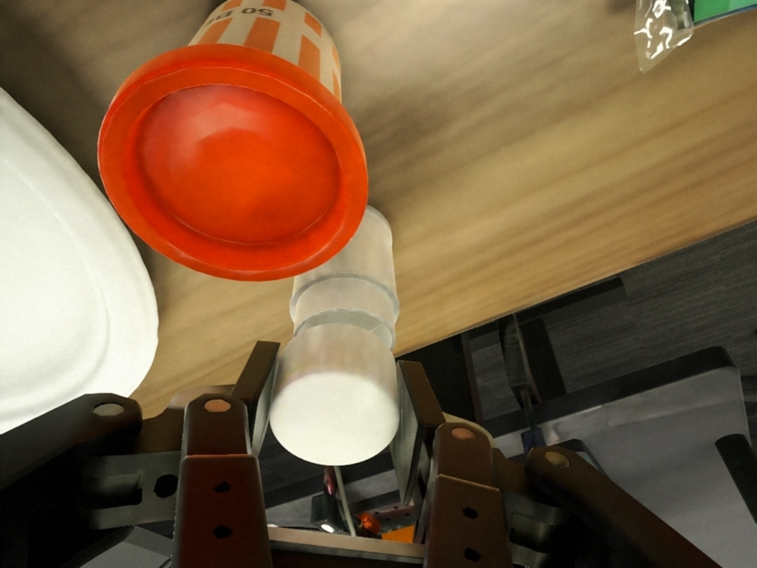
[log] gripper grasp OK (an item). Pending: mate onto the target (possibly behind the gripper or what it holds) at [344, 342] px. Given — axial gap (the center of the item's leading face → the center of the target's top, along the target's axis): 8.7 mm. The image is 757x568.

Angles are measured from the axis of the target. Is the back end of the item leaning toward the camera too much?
Yes
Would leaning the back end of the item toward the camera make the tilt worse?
Yes
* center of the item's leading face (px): (337, 370)
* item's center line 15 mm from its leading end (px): (335, 409)
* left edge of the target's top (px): (292, 341)
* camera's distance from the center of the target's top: 15.2 cm
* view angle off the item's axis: 39.9°
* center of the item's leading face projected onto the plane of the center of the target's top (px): (338, 345)
